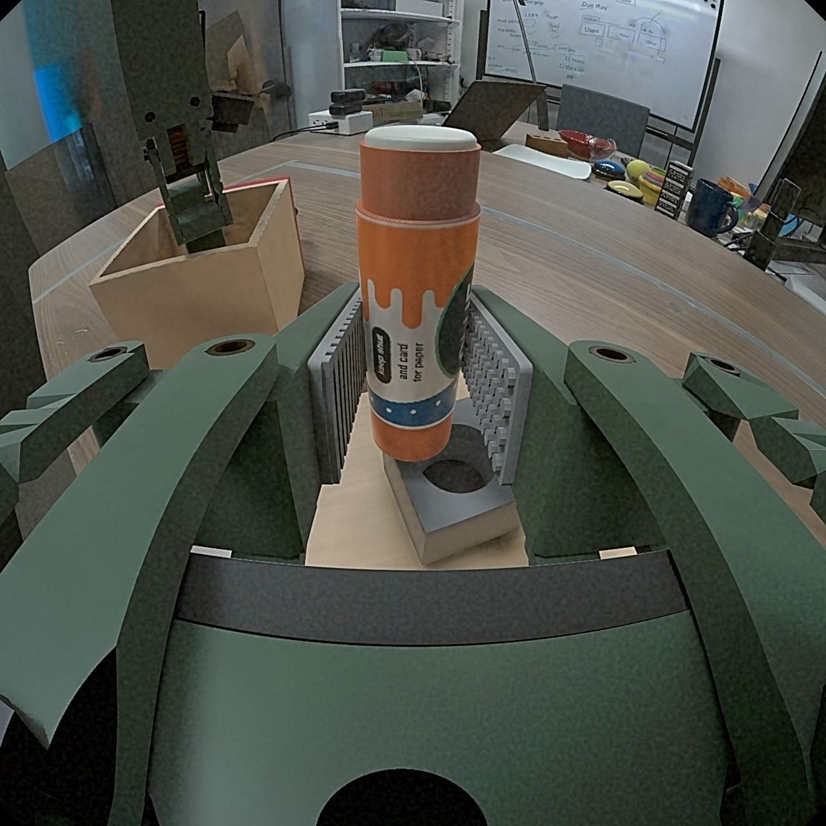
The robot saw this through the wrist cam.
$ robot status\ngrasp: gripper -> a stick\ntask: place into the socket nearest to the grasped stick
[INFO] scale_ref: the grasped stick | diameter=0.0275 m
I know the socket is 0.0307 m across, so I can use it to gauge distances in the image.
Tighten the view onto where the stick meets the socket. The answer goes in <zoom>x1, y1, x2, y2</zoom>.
<zoom>150, 90, 550, 490</zoom>
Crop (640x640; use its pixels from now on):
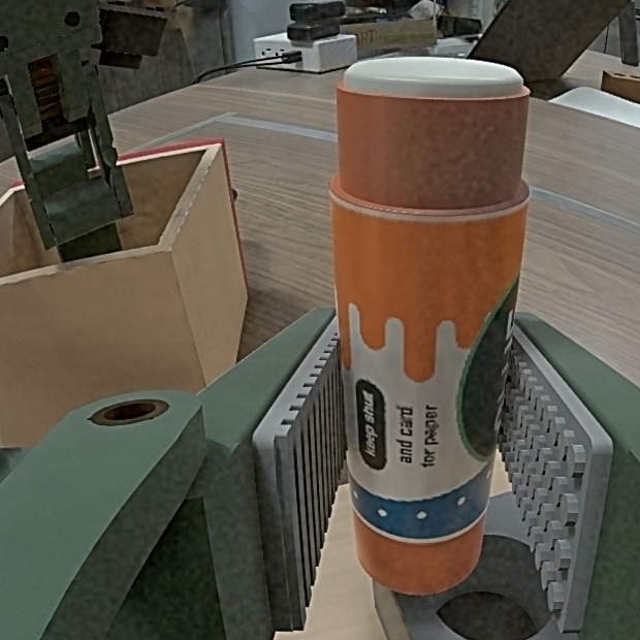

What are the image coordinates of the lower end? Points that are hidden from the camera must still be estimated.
(418, 544)

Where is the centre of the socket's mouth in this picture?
(494, 587)

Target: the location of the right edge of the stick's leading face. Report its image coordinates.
(480, 550)

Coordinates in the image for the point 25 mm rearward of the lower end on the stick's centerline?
(420, 459)

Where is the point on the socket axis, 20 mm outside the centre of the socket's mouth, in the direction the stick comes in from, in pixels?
(504, 537)

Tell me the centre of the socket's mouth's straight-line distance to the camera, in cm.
14.8 cm

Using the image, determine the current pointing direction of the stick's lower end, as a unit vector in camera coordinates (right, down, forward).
[-0.02, 0.66, 0.75]

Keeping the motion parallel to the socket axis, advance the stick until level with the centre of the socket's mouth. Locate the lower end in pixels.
(417, 578)

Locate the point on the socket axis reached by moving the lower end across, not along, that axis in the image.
(501, 553)

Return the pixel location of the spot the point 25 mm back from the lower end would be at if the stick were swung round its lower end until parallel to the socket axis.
(419, 466)

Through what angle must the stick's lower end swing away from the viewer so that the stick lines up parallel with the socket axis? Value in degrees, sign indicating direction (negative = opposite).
+4
